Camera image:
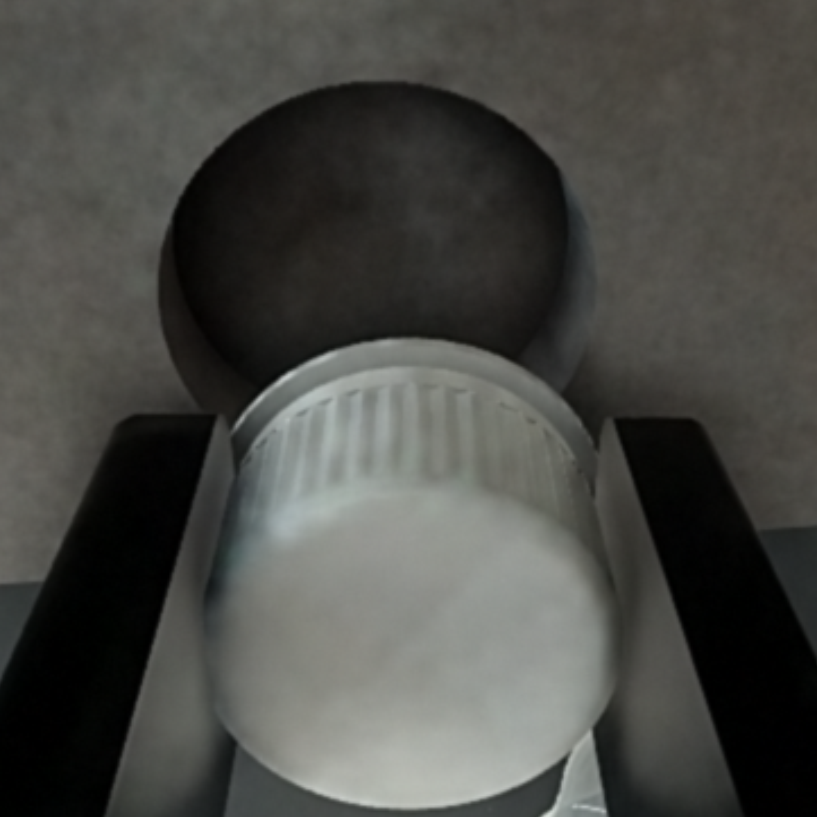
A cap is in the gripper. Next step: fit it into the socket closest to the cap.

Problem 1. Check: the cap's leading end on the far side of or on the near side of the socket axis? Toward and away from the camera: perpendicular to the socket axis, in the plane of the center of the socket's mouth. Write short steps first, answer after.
Leading end at (410, 511), socket at (381, 305)
Gap along the axis ≈ 3.1 mm
Pushed straight in, it lands at (406, 487)
Its miss has a component of 183.6 px to the far side
Scale that way ≈ 12.75 px/mm
Offset = 183.6 / 12.75 = 14.4 mm
Answer: Far side

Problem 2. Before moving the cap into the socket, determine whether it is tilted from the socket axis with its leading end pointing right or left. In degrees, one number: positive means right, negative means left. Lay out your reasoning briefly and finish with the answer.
Leading end at (410, 511)
10 mm back along its center line: (410, 601)
If it were straight, that would be at (421, 600)
The difference has a component of 11.4 px left
At about 15.87 px/mm, that's 11.4 / 15.87 = 0.7 mm
Its tail end leans asin(0.7 / 10) = 4° that way, so its leading end points right
Answer: +4

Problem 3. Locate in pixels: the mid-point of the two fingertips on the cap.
(410, 532)

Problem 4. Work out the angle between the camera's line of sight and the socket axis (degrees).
24°

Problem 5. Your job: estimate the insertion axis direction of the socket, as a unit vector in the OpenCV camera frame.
[-0.10, -0.55, 0.83]

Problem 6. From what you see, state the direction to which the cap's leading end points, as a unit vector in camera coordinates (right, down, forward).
[-0.02, -0.55, 0.83]

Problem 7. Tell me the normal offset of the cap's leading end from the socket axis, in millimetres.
14.4 mm
